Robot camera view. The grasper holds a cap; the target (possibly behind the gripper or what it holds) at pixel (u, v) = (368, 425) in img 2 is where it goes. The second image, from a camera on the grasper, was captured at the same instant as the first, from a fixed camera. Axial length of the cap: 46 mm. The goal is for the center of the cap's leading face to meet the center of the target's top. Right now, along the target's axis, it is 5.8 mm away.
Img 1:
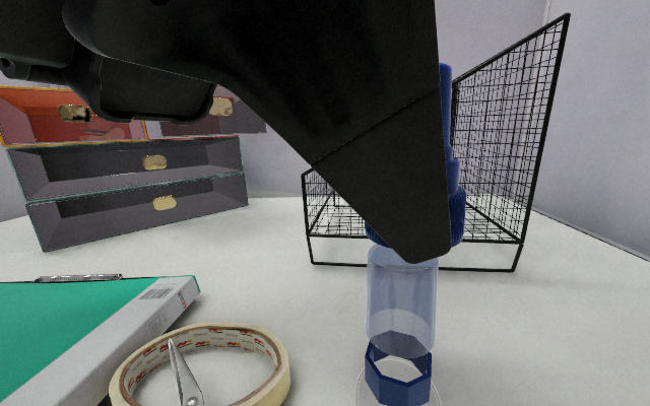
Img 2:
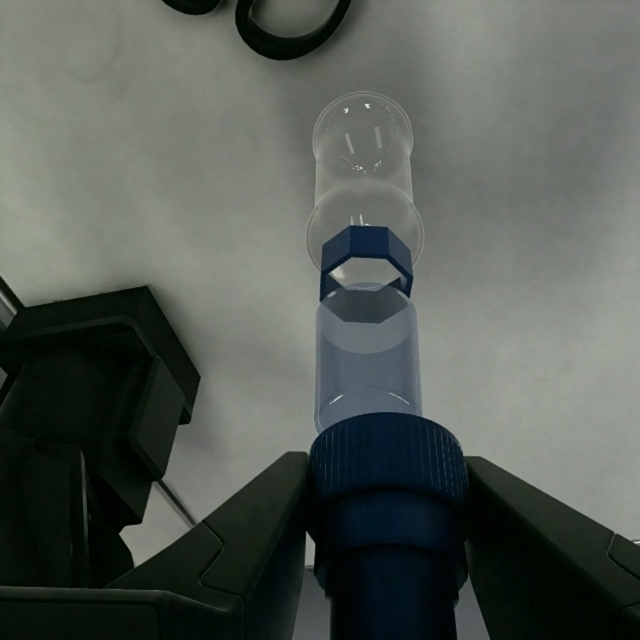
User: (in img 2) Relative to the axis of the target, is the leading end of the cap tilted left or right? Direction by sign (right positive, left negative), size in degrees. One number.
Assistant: 0
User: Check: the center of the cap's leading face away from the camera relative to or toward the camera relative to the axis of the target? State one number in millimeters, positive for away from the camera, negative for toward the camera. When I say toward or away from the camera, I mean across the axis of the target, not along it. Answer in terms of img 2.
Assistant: 2.6
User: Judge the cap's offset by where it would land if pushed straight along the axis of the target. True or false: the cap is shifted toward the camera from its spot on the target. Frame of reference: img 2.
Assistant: False
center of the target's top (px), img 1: (401, 252)
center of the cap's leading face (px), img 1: (411, 232)
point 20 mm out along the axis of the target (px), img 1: (404, 189)
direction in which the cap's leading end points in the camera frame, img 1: [0.07, 0.96, 0.26]
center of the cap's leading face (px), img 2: (385, 459)
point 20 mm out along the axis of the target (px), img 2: (370, 525)
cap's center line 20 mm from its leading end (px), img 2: (389, 567)
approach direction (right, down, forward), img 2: [0.04, -0.69, 0.73]
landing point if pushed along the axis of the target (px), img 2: (384, 433)
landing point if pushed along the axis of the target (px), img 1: (410, 249)
